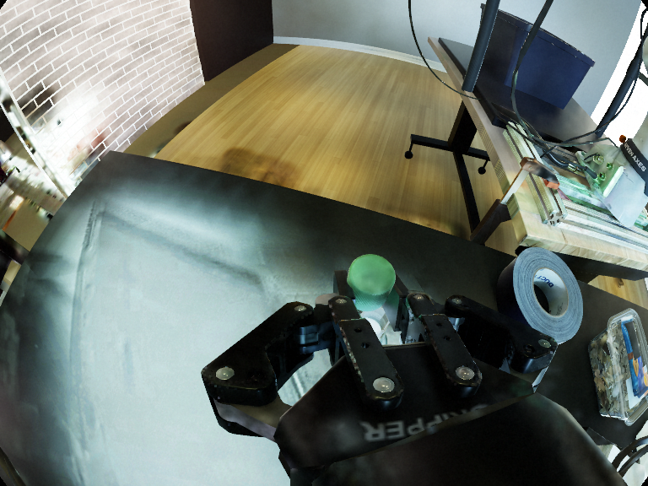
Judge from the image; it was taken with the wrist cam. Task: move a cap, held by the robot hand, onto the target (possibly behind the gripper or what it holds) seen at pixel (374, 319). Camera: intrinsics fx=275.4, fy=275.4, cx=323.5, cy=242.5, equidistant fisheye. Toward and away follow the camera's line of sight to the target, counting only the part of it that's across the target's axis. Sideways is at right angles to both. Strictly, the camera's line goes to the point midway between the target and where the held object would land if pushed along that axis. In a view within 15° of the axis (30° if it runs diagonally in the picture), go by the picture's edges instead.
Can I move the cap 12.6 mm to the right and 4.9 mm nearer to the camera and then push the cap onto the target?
No. Swing the cap's rear end 2° nearer to the camera, pivoting on its lower end. Then make that move, and guide it straight on.
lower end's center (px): [366, 292]
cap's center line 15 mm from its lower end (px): [370, 280]
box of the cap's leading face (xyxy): [345, 273, 386, 311]
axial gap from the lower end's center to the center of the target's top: 21.7 mm
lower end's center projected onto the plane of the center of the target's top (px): [360, 304]
